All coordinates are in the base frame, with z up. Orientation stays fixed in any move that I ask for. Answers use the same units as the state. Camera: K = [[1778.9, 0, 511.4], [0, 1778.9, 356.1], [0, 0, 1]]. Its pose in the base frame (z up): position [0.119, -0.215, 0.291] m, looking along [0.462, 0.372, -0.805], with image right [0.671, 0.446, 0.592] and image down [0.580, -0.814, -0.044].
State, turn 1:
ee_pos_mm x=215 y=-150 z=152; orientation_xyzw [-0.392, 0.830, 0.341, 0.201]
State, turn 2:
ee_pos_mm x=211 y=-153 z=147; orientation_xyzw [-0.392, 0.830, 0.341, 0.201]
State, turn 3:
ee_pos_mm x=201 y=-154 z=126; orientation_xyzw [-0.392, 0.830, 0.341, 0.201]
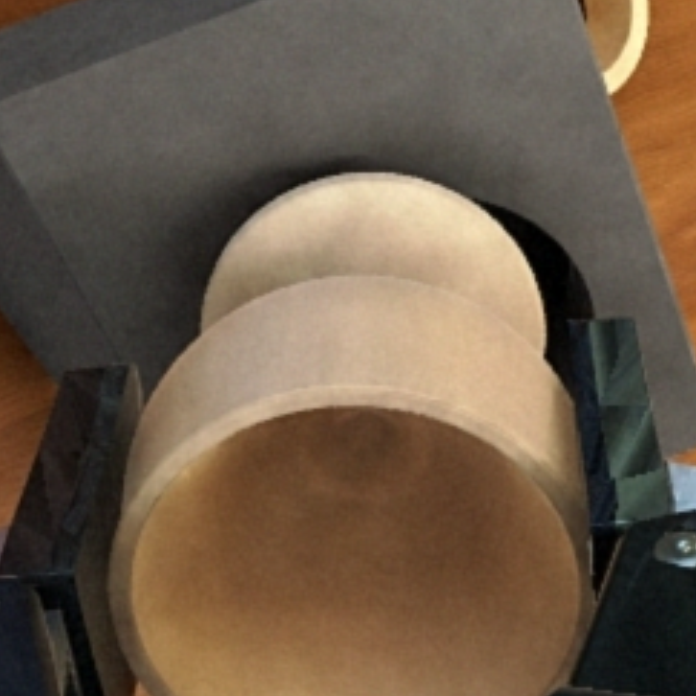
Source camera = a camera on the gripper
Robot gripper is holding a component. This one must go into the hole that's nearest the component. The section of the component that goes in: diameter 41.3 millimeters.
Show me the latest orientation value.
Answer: [-0.392, 0.830, 0.341, 0.201]

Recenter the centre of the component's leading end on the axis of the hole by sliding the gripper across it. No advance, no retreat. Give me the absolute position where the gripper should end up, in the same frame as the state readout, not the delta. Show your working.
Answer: Now at x=201 y=-154 z=126
Move by x=11 y=0 z=-1
x: 201 + 11 = 212
y: -154 + 0 = -154
z: 126 - 1 = 125
=> x=212 y=-154 z=125

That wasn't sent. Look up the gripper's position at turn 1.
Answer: x=215 y=-150 z=152

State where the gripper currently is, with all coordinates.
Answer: x=201 y=-154 z=126
